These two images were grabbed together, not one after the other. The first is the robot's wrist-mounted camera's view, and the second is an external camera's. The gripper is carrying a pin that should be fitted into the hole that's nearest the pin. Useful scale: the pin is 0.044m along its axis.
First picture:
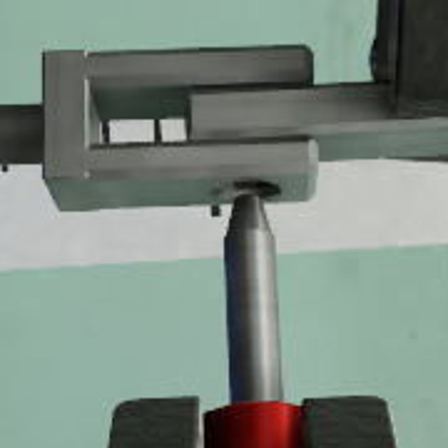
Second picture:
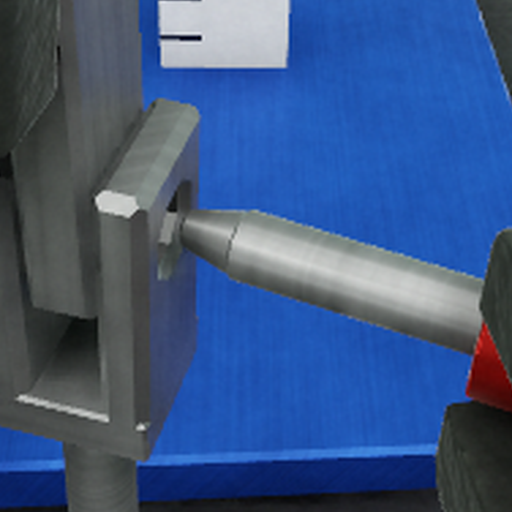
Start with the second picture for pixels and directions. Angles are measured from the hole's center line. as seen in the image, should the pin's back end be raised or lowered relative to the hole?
it should be raised.
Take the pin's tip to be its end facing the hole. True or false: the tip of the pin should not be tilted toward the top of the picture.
True
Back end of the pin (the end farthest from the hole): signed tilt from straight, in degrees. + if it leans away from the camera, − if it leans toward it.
-5°
